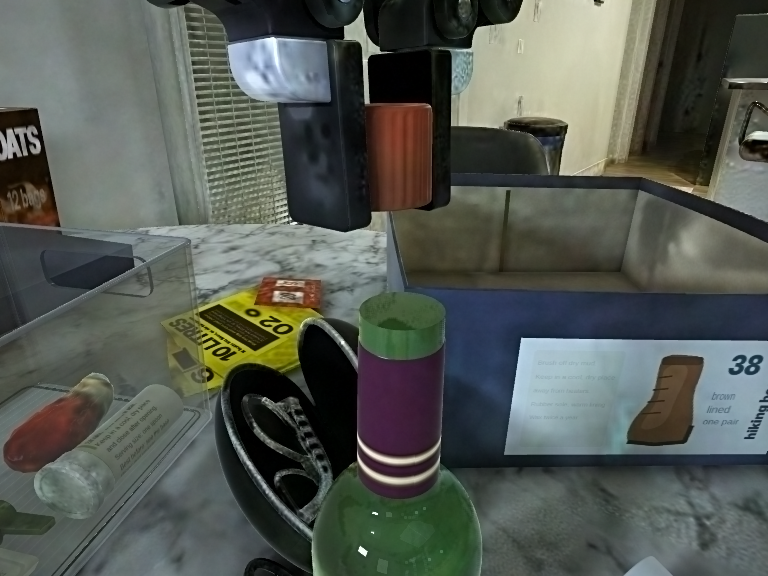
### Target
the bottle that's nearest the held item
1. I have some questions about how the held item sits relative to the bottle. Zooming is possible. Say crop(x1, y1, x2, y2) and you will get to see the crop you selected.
crop(190, 50, 510, 370)
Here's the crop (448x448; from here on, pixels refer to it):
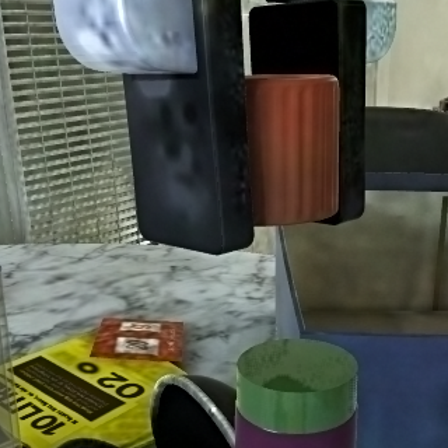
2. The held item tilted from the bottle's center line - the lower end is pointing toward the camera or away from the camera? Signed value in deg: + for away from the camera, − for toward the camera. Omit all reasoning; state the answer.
-3
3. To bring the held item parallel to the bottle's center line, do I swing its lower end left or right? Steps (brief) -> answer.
Lower end at (268, 211)
20 mm back along its center line: (265, 88)
If it were straight, that would be at (268, 89)
The difference has a component of 3.3 px left
At about 6.21 px/mm, that's 3.3 / 6.21 = 0.5 mm
Its top leans asin(0.5 / 20) = 1° that way, so its lower end points right
Answer: left
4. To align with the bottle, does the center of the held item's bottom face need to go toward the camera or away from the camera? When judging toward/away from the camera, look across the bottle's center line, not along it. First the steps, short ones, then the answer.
Lower end at (268, 211), bottle at (297, 363)
Gap along the axis ≈ 23.3 mm
Pushed straight on, it lands at (267, 336)
Its miss has a component of 26.6 px away from the camera
Scale that way ≈ 2.38 px/mm
Offset = 26.6 / 2.38 = 11.2 mm
Answer: toward
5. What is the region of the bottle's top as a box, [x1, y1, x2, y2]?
[236, 338, 357, 391]
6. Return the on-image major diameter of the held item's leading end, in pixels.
140 px
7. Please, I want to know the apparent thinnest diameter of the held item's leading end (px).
27 px
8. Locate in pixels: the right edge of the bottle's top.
(358, 363)
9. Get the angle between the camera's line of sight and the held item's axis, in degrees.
79°
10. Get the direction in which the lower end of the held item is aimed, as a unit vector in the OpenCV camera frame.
[0.02, 0.94, 0.35]
